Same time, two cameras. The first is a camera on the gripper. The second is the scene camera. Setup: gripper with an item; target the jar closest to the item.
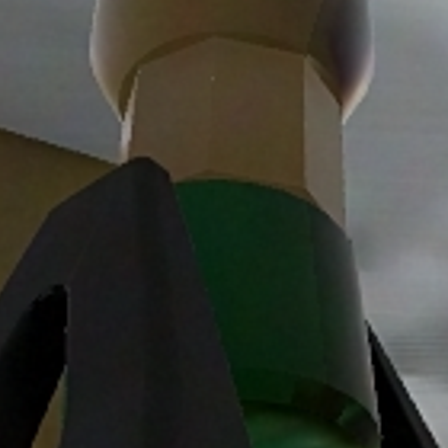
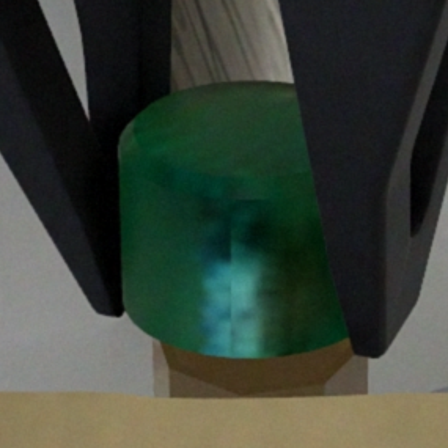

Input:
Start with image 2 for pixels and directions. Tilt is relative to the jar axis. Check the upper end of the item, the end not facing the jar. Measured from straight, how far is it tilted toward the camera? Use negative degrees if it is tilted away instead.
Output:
-9°
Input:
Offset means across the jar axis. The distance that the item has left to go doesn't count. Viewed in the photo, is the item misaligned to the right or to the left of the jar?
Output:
Left
